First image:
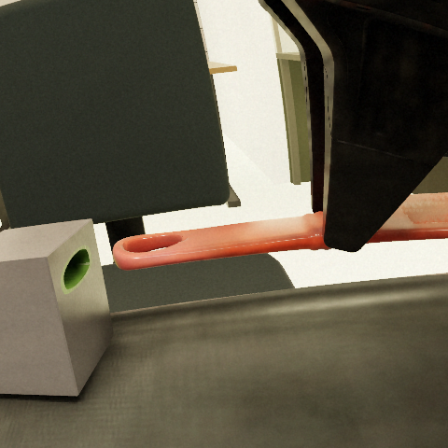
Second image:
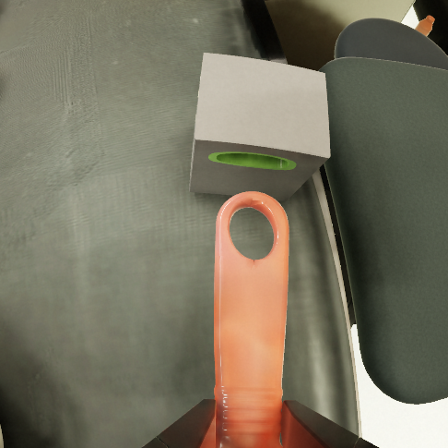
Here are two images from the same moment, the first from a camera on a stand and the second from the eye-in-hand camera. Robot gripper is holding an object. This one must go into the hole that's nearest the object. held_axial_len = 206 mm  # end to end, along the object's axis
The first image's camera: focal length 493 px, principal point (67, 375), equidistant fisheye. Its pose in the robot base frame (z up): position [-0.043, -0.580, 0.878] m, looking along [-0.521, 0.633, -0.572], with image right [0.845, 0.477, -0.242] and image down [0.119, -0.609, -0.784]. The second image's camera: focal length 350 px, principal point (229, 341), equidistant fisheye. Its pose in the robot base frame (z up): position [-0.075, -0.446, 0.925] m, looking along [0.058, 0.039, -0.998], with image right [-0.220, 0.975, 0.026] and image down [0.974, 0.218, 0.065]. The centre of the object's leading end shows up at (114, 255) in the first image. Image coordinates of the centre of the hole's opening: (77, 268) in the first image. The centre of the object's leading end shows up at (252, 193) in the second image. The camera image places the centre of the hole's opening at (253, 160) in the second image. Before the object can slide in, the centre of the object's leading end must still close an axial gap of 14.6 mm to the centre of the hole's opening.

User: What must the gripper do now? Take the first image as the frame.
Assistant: Tilt the object's back end 5° toward the bottom of the picture, pivoting on its leading end. Shift the object 3 mm toward the bottom of the picture and 2 mm further from the camera. Then push it straight in.
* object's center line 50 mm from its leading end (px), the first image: (263, 233)
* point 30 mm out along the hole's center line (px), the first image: (160, 262)
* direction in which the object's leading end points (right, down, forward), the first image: [-0.91, 0.08, 0.41]
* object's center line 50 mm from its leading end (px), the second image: (254, 343)
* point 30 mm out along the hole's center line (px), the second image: (250, 239)
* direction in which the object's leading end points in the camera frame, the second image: [0.00, -1.00, 0.01]
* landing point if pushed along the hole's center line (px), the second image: (254, 155)
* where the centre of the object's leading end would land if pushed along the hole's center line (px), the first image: (74, 258)
